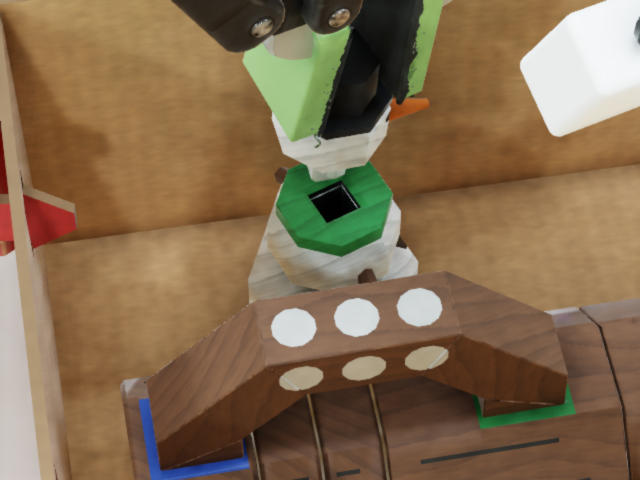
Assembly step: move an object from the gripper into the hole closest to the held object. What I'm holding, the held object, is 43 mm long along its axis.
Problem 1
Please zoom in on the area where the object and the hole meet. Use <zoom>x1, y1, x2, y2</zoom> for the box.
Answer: <zoom>220, 70, 400, 250</zoom>
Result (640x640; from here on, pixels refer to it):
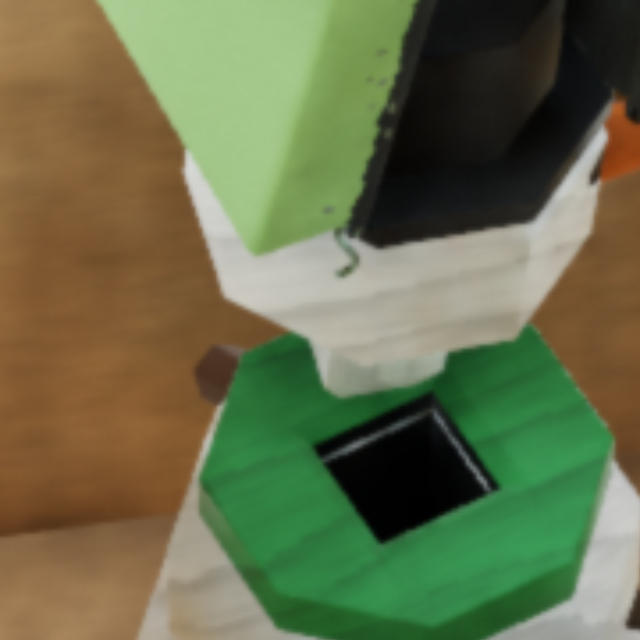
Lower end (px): (365,359)
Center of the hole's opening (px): (406,455)
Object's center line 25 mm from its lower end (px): (397,125)
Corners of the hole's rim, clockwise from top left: (297,431), (435,367), (515,480), (376,545)
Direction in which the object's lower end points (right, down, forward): [-0.08, 0.56, 0.83]
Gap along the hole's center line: 0.001 m
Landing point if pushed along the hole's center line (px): (365,365)
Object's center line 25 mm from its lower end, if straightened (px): (366,123)
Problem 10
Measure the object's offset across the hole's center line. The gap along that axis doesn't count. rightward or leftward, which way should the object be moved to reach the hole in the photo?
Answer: rightward
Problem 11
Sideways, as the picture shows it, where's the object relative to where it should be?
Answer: Too far left
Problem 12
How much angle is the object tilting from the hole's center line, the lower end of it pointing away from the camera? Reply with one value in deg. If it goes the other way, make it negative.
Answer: 0
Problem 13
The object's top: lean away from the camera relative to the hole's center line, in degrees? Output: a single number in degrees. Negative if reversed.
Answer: 0
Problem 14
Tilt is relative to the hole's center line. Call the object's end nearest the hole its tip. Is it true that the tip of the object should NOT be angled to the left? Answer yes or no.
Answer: yes
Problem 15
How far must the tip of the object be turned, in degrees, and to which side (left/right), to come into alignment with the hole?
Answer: 4 degrees, right
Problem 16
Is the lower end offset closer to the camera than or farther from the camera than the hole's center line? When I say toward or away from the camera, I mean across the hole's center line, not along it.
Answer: Farther
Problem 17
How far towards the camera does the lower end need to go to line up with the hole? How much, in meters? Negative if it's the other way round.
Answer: 0.007
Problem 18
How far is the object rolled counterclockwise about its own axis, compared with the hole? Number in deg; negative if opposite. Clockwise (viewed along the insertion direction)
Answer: -14
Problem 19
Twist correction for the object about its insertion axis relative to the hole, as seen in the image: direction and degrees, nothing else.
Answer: counterclockwise 14°
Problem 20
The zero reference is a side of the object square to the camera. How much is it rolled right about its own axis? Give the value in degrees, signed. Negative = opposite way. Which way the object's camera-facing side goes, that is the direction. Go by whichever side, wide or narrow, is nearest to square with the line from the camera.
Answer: 22
